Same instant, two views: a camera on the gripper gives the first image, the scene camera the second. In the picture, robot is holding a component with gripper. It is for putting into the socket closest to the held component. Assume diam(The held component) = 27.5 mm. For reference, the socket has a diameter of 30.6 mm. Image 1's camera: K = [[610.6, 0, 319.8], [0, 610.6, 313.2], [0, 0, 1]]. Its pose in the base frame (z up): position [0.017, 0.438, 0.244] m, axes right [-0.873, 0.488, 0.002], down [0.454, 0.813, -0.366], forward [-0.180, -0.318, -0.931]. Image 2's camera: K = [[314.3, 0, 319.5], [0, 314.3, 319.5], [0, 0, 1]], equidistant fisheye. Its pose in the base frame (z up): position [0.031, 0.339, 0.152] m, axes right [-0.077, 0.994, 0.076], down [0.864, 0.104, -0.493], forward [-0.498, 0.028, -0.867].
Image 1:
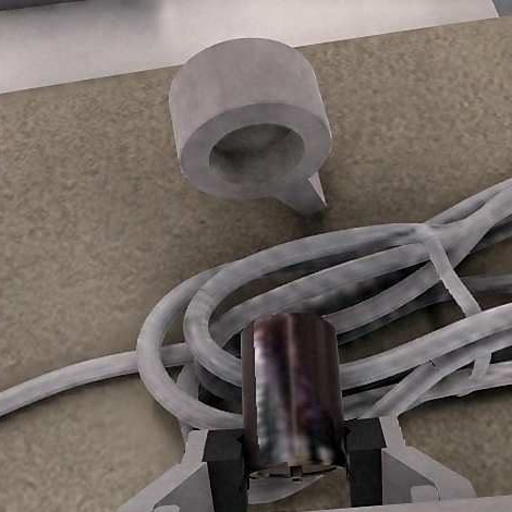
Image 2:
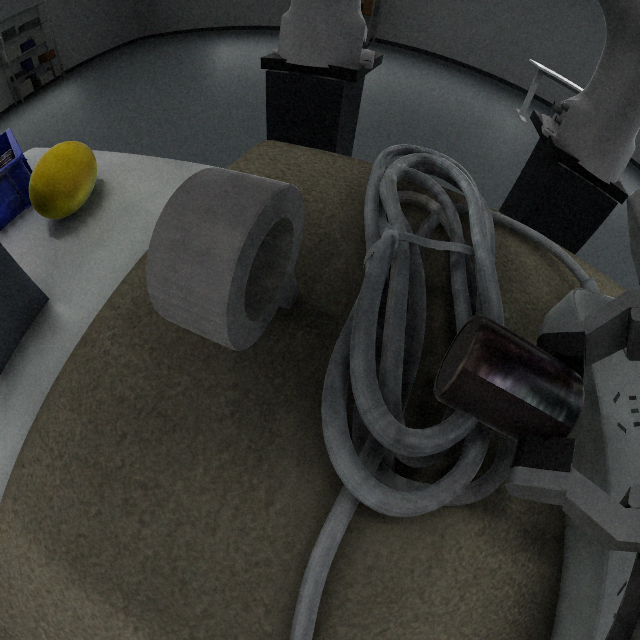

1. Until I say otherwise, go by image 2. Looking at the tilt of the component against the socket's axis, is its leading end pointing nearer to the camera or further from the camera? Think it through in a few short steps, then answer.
Leading end at [455, 354]
30 mm back along its center line: [533, 398]
If it were straight, that would be at [534, 385]
The difference has a component of 4.2 px nearer to the camera
At about 1.71 px/mm, that's 4.2 / 1.71 = 2.5 mm
Its rear end leans asin(2.5 / 30) = 5° that way, so its leading end points further from the camera
=> further
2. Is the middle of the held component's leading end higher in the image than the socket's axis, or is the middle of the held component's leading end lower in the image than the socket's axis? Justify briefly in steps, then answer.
Leading end at [455, 354], socket at [271, 270]
Gap along the axis ≈ 56.9 mm
Pushed straight in, it lands at [269, 285]
Its miss has a component of 15.1 px toward the bottom of the picture
Scale that way ≈ 3.51 px/mm
Offset = 15.1 / 3.51 = 4.3 mm
=> lower
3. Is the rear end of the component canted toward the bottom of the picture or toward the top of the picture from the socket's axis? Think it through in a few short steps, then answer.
Leading end at [455, 354]
30 mm back along its center line: [533, 398]
If it were straight, that would be at [534, 385]
The difference has a component of 11.7 px toward the bottom of the picture
At about 3.28 px/mm, that's 11.7 / 3.28 = 3.6 mm
Its rear end leans asin(3.6 / 30) = 7° that way, so its leading end points toward the top of the picture
=> down
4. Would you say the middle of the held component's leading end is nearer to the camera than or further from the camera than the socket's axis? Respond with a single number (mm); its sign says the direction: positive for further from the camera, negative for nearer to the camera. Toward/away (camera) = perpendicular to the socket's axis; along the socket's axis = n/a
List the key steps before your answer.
Image 2: leading end at [455, 354], socket at [271, 270]
Image 1: leading end at [288, 328], socket at [257, 156]
Let g be the gap along the axis, d the offset away from image 2's camera, and s the offset downward in image 2
s ≈ 4.3 mm
In image 2 it looks 55.1 mm out along the axis: 0.95 g + 0.31 d - 0.01 s = 55.1
In image 1 it looks -2.0 mm across the axis (right is positive): 0.52 d - 0.86 s = -2.0
Solving: g = 57.0 mm, d = 3.3 mm
=> 3.3
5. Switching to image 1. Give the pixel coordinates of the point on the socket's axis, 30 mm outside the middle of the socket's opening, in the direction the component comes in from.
[275, 238]
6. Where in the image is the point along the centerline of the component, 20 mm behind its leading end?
[292, 395]
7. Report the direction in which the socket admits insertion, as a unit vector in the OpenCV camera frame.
[-0.22, -0.91, 0.36]
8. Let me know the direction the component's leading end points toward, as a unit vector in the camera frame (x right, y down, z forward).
[-0.07, -0.93, 0.37]
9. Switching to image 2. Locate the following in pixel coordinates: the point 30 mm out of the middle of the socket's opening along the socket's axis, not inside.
[373, 306]
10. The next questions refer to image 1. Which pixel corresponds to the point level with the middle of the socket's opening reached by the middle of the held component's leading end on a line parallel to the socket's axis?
[253, 166]
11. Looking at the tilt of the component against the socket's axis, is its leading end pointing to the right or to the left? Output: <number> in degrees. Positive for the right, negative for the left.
8
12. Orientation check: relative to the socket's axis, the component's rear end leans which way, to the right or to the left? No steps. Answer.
left
